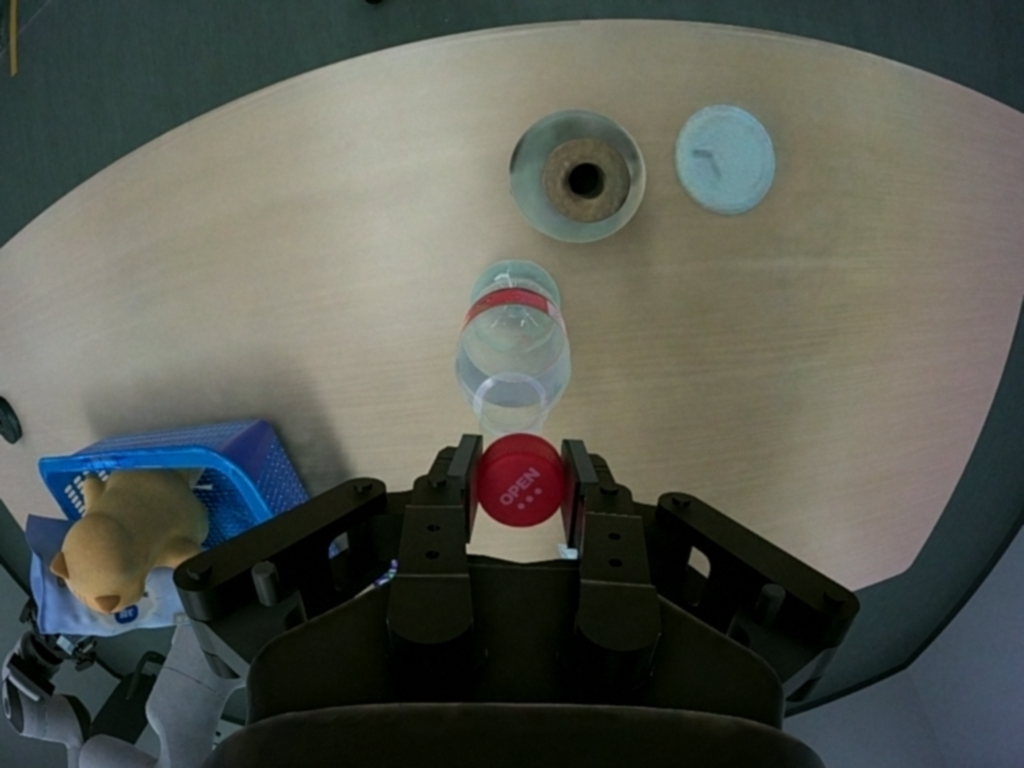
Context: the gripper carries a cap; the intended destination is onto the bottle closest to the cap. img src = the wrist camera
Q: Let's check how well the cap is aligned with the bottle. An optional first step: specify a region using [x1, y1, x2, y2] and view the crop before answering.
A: [450, 310, 650, 510]
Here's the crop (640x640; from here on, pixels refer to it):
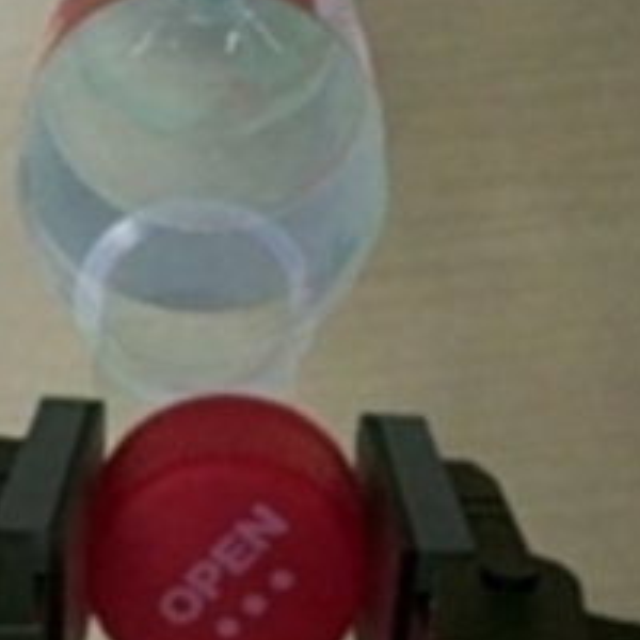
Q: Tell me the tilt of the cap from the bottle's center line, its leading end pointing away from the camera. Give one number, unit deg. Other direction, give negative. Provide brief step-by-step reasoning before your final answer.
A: If it were straight, the cap would be seen about 41° from end-on
It's seen about 28° from end-on
Its rear end leans 41 - 28 = 13° toward the camera, so its leading end points away from the camera
=> 13
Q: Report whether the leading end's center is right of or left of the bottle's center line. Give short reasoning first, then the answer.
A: Leading end at x=227, y=516, bottle at x=196, y=309
Gap along the axis ≈ 40.5 mm
Pushed straight on, it lands at x=227, y=313
Its miss has a component of 31.8 px right
Scale that way ≈ 7.67 px/mm
Offset = 31.8 / 7.67 = 4.1 mm
=> Right
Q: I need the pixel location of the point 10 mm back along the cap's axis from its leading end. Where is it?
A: x=226, y=562
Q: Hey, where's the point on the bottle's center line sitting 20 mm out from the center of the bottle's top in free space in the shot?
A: x=192, y=400
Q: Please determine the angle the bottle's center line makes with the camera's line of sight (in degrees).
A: 33
